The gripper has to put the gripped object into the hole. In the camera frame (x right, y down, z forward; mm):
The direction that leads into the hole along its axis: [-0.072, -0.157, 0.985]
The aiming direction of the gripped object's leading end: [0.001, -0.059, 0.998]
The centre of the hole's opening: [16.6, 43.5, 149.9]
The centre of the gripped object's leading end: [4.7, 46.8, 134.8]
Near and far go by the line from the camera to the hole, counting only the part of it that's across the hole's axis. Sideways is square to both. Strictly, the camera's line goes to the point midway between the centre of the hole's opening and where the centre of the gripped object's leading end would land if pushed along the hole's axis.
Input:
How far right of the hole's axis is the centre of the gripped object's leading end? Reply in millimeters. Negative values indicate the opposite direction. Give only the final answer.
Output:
-12.7
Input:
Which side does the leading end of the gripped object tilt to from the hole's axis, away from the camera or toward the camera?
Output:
away
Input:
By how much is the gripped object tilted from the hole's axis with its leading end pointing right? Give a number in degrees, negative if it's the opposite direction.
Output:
2
